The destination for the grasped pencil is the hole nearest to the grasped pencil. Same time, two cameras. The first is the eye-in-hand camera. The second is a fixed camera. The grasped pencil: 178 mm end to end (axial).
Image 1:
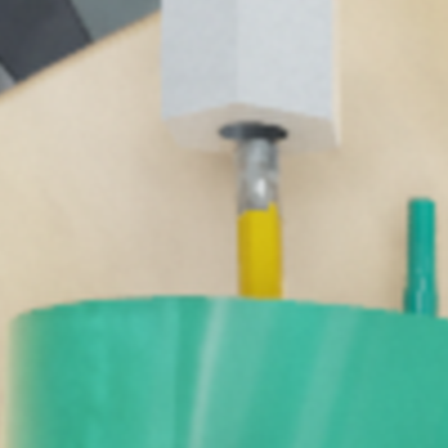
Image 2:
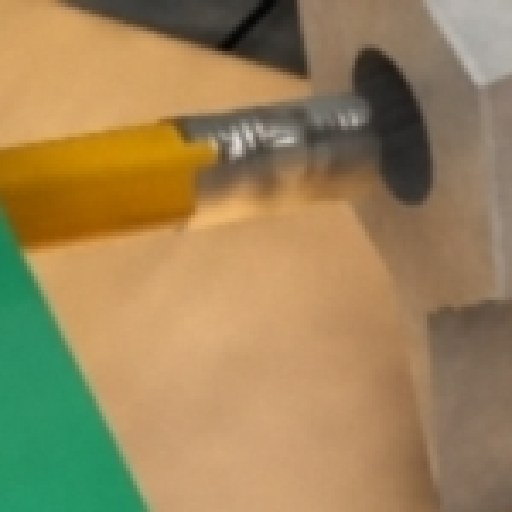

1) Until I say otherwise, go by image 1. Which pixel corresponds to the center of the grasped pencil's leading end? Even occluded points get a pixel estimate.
(256, 150)

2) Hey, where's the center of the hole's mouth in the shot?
(252, 132)

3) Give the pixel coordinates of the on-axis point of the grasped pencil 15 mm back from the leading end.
(259, 220)

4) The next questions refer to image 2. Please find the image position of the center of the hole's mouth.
(390, 127)

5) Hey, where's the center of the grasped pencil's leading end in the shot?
(351, 146)

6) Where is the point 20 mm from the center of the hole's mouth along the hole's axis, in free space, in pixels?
(148, 231)

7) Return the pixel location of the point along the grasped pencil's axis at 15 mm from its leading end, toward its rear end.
(172, 177)

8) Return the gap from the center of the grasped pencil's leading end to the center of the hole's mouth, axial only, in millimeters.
3.6

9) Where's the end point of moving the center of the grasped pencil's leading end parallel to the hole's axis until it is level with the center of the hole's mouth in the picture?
(395, 128)

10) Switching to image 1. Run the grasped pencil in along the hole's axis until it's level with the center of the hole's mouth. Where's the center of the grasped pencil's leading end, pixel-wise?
(256, 132)

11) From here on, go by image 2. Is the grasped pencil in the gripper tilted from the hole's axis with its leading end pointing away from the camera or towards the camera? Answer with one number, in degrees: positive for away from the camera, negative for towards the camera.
12

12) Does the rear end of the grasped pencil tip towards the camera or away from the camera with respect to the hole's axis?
Towards

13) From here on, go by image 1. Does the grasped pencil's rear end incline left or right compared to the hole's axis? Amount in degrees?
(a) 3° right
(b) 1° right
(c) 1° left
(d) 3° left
a
